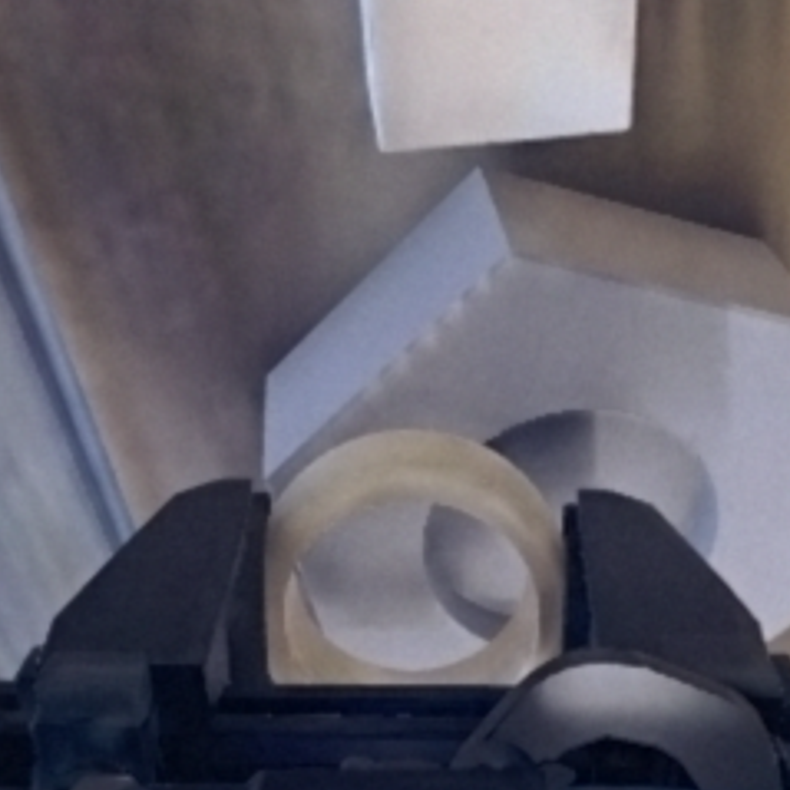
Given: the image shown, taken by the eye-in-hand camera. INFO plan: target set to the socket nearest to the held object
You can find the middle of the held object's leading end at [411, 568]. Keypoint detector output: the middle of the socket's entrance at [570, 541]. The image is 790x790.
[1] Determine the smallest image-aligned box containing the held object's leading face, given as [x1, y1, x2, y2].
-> [263, 426, 559, 694]
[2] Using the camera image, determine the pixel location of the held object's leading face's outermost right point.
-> [557, 536]
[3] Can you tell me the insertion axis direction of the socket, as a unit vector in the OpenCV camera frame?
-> [-0.08, -0.63, 0.77]
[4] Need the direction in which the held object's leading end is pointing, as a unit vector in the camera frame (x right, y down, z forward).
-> [0.00, -0.47, 0.88]
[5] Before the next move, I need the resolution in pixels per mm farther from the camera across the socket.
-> 5.4
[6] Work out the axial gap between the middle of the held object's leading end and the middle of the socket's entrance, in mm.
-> 8.4 mm
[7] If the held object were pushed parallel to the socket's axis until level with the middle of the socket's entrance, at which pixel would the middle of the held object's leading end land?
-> [406, 533]
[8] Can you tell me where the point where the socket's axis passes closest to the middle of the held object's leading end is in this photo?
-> [581, 576]
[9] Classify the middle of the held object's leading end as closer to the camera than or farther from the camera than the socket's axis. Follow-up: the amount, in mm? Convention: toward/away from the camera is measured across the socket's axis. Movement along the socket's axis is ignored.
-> closer, 8.1 mm
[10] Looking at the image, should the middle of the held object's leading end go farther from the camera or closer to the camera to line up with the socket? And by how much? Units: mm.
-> farther, 8.1 mm
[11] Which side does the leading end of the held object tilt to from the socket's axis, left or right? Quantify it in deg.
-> right, 2°
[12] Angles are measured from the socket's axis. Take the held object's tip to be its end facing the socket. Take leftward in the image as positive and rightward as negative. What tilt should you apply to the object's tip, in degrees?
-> 2°
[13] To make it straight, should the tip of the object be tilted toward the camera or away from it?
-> The tip should be tilted 12° toward the camera.
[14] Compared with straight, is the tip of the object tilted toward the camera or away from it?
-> The tip is tilted 12° away from the camera.
